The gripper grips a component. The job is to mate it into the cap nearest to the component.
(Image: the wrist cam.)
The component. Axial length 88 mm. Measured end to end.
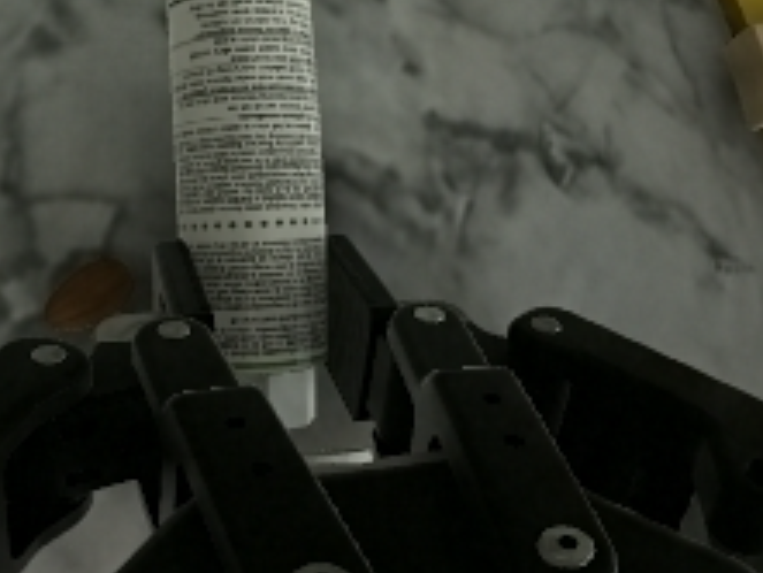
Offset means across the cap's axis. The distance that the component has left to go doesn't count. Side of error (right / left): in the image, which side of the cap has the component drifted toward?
Left
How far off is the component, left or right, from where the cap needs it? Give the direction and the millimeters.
9.1 mm left
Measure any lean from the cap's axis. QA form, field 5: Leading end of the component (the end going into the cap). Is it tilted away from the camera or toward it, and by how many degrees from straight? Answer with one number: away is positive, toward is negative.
13°
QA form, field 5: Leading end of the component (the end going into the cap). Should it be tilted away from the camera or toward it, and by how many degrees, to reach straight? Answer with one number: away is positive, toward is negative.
-13°
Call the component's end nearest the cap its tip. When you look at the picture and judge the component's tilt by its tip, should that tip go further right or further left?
The tip should go further right.
